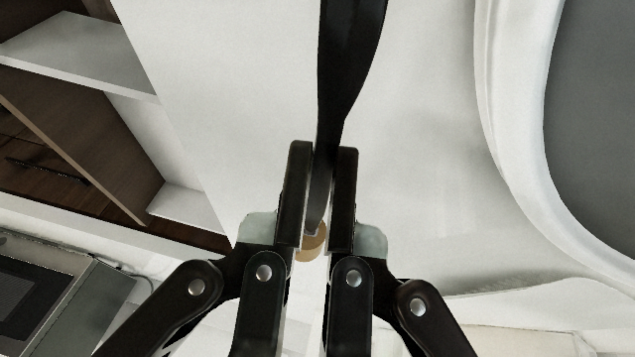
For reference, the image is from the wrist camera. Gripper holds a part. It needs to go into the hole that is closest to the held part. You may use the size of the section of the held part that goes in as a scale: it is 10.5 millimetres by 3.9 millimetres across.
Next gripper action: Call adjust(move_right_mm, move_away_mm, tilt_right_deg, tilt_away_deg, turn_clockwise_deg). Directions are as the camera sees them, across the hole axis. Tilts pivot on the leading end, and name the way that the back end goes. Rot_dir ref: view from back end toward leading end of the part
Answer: adjust(-2.8, 0.3, 1, 1, 18)
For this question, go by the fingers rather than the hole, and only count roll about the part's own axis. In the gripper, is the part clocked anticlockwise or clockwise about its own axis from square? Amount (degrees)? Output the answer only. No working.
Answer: 10° anticlockwise
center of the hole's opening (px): [306, 229]
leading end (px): [310, 230]
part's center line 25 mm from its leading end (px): [313, 213]
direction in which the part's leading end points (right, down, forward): [-0.08, 0.55, 0.83]
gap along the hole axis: 1.6 mm
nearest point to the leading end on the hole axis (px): [306, 228]
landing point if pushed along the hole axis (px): [310, 231]
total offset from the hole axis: 2.9 mm
